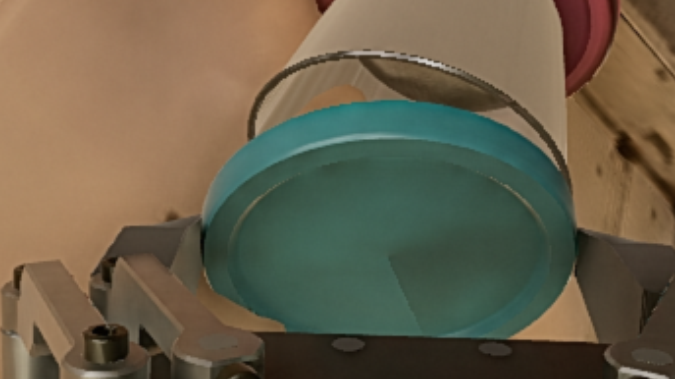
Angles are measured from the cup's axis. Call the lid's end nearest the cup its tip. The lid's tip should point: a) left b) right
b

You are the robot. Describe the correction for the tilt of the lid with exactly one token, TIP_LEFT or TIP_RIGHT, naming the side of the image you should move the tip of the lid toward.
TIP_RIGHT

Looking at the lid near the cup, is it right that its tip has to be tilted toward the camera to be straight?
Yes

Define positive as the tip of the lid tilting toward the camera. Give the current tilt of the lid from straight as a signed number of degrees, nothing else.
-6
